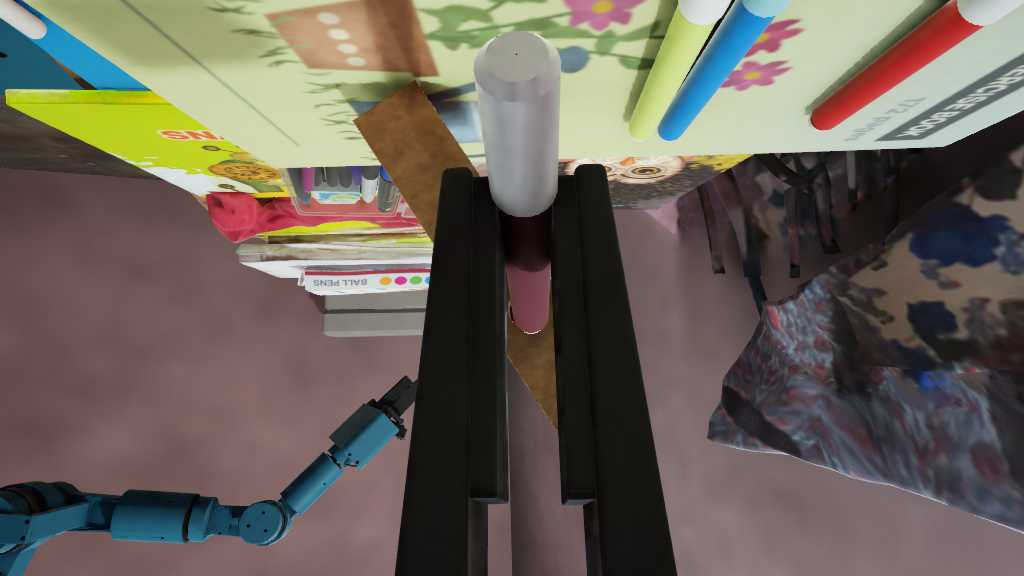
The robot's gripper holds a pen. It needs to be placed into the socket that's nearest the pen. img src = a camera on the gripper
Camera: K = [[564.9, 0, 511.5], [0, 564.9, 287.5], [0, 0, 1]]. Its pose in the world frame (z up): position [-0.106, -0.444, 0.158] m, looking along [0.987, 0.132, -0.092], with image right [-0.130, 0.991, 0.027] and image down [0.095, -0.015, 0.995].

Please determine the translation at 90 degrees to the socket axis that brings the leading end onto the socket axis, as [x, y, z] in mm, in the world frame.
[0.2, -0.9, -3.4]
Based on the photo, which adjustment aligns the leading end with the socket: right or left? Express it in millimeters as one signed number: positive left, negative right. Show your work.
Leading end at (531, 322), socket at (526, 308)
Gap along the axis ≈ 2.2 mm
Pushed straight in, it lands at (531, 322)
Its miss has a component of 4.3 px right
Scale that way ≈ 4.18 px/mm
Offset = 4.3 / 4.18 = 1.0 mm
=> 1.0
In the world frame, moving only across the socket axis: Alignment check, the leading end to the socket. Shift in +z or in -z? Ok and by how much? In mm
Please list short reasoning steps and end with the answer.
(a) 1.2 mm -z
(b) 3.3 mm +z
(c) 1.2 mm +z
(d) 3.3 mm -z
Move right ≈ -1.0 mm, along [-0.16, 0.99, 0.03]
Move down in the image ≈ -3.3 mm, along [0.00, -0.03, 1.00]
z: -1.0 × 0.03 + -3.3 × 1.0 = -3.3 mm
=> d
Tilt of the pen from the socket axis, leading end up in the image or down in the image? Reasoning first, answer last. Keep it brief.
Leading end at (531, 322)
50 mm back along its center line: (526, 227)
If it were straight, that would be at (531, 311)
The difference has a component of 85.6 px up in the image
At about 6.64 px/mm, that's 85.6 / 6.64 = 12.9 mm
Its tail end leans asin(12.9 / 50) = 15° that way, so its leading end points down in the image
=> Down
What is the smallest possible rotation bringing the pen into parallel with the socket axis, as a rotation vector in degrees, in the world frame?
[-2, 15, -1]
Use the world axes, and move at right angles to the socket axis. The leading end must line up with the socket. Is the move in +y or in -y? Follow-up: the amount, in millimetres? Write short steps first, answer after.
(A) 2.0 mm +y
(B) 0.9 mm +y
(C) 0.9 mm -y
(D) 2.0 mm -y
Move right ≈ -1.0 mm, along [-0.16, 0.99, 0.03]
Move down in the image ≈ -3.3 mm, along [0.00, -0.03, 1.00]
y: -1.0 × 0.99 + -3.3 × -0.03 = -0.9 mm
=> C
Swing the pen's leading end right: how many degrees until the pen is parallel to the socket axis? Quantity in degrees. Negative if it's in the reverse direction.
-1
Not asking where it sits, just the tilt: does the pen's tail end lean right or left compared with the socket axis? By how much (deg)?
Left, 1 degree
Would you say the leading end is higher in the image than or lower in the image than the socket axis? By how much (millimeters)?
Lower, 3.3 mm
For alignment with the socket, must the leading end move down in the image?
No
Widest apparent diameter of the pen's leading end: 27 px
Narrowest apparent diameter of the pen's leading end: 26 px
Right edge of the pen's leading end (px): (545, 322)
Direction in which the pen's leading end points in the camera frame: [0.05, 0.35, 0.94]
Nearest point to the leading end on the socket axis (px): (526, 308)
